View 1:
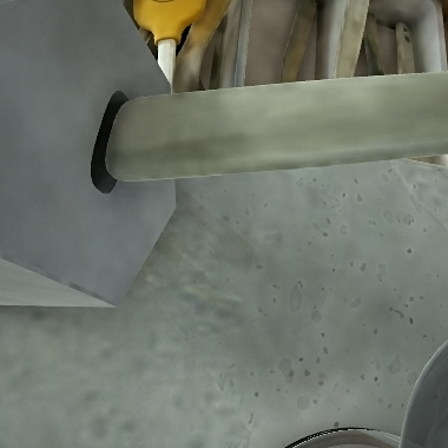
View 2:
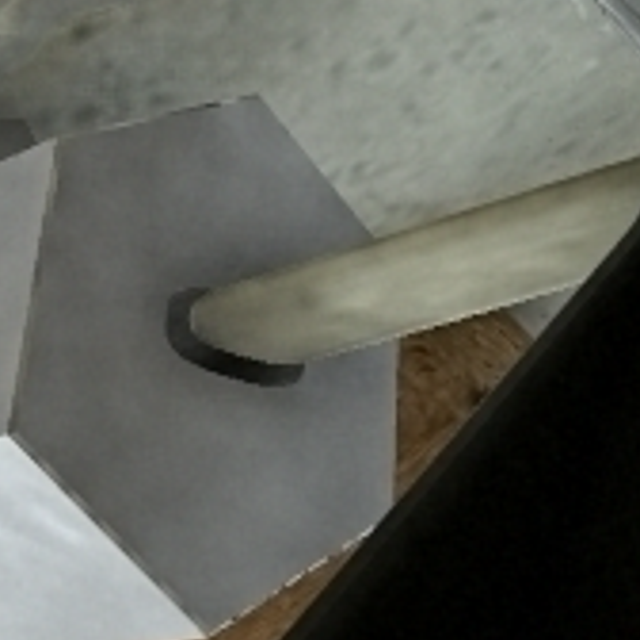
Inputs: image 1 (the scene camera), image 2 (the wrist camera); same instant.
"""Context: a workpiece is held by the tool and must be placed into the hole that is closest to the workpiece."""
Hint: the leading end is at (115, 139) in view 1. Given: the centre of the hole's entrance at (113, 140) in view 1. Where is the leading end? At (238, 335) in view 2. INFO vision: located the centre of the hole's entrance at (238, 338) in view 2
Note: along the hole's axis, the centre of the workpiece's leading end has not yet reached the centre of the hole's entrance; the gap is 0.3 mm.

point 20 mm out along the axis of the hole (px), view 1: (213, 134)
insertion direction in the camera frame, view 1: [-0.98, 0.04, 0.18]
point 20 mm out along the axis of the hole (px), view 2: (364, 299)
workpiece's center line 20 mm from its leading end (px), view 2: (361, 297)
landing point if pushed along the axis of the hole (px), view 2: (236, 335)
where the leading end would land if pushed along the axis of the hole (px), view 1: (114, 139)
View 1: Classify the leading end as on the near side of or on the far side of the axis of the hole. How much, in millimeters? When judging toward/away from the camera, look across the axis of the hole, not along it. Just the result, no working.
far side, 0.4 mm
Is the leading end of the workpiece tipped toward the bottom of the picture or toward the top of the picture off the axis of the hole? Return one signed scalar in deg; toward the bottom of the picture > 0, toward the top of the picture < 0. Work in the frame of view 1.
1
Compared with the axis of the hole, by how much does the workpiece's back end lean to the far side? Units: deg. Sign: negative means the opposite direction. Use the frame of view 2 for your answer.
-1
